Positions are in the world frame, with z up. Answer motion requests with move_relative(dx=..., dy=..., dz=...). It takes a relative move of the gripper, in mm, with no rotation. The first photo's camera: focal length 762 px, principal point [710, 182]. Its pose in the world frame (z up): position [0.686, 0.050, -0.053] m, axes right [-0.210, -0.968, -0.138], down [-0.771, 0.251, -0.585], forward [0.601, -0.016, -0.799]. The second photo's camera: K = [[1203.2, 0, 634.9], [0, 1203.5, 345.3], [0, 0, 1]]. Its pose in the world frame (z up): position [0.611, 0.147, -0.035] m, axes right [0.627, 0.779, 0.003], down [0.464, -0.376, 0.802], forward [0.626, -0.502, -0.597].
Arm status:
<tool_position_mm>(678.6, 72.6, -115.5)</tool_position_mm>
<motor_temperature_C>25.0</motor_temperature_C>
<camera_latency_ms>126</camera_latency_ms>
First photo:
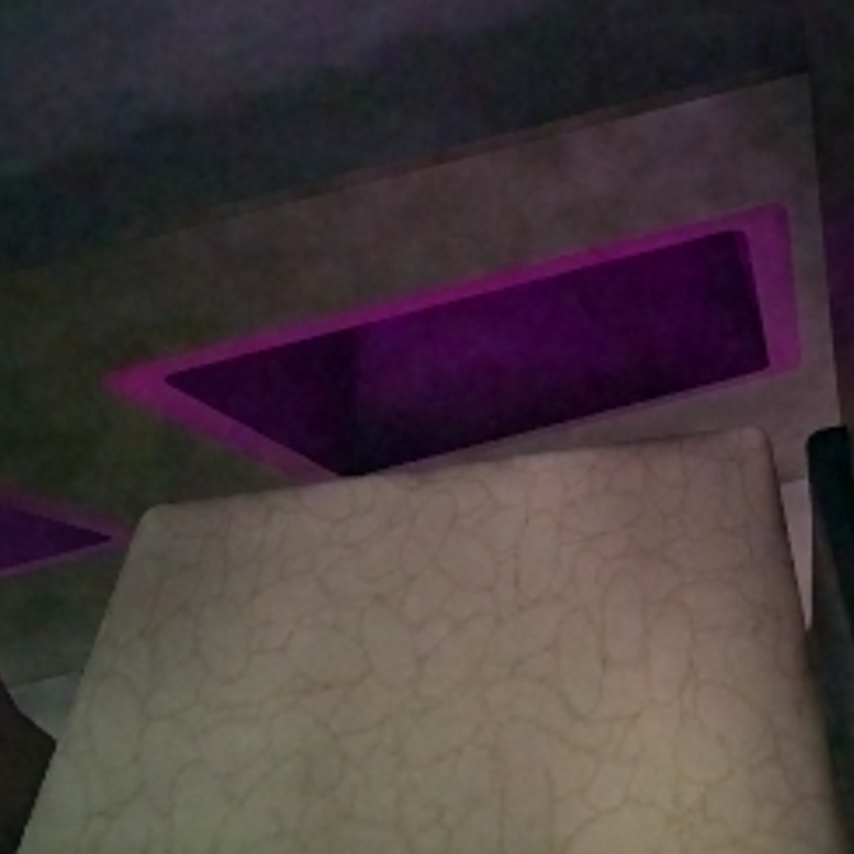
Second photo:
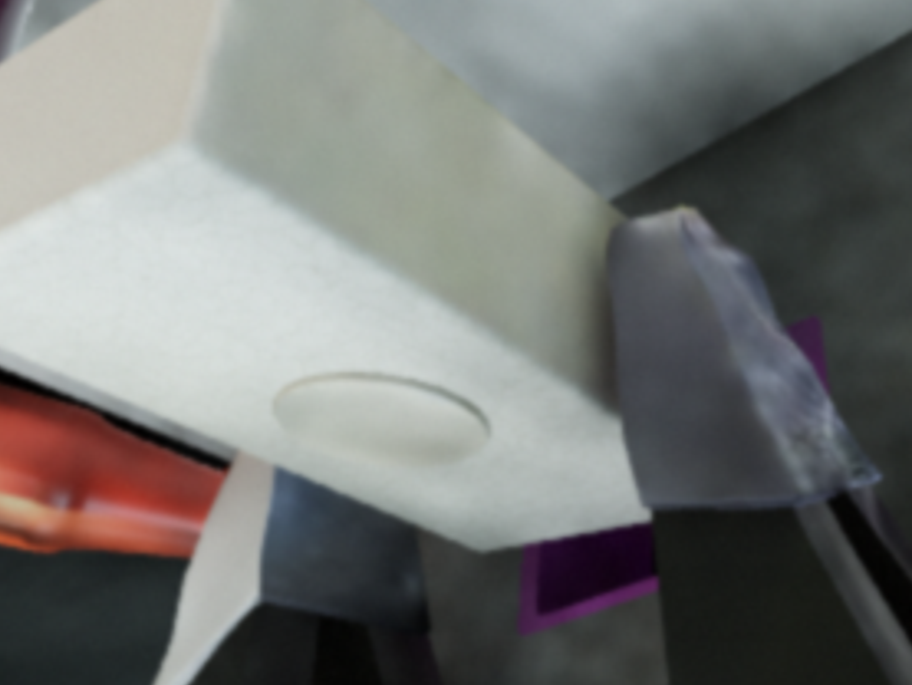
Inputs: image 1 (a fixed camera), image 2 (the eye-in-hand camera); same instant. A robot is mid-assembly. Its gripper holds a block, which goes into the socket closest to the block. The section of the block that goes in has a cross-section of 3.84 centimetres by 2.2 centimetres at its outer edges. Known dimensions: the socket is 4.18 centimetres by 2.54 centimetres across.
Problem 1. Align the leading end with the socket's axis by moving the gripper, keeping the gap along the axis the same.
move_relative(dx=0.0, dy=-1.3, dz=-0.8)
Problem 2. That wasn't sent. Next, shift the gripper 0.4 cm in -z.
move_relative(dx=0.0, dy=0.0, dz=-4.0)
